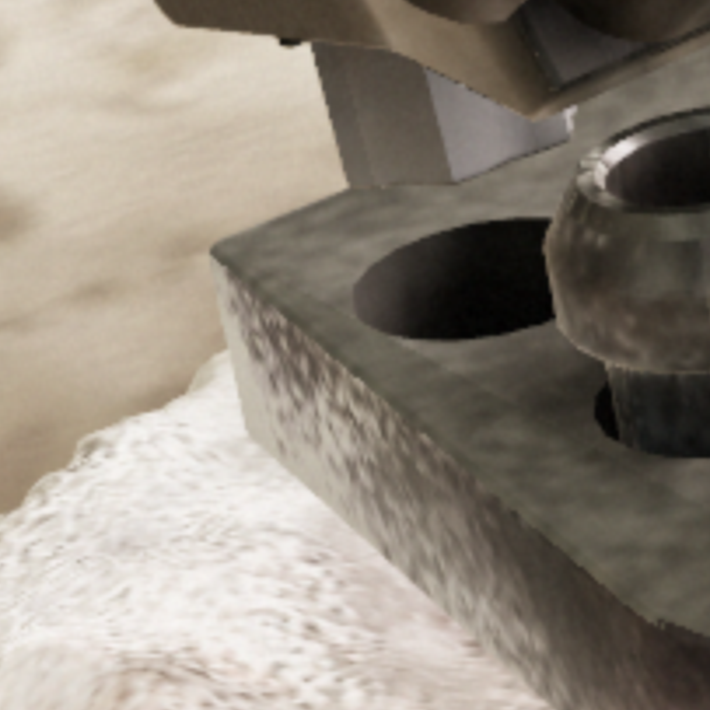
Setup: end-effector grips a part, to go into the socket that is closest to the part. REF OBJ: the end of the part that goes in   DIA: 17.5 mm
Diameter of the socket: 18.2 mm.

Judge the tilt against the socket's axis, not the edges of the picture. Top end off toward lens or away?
away
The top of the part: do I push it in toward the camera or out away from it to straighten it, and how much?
In toward the camera, 7 degrees
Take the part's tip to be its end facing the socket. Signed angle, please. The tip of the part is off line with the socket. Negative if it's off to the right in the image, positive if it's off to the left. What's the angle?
-4°
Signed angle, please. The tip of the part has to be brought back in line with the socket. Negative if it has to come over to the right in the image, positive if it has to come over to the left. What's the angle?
4°
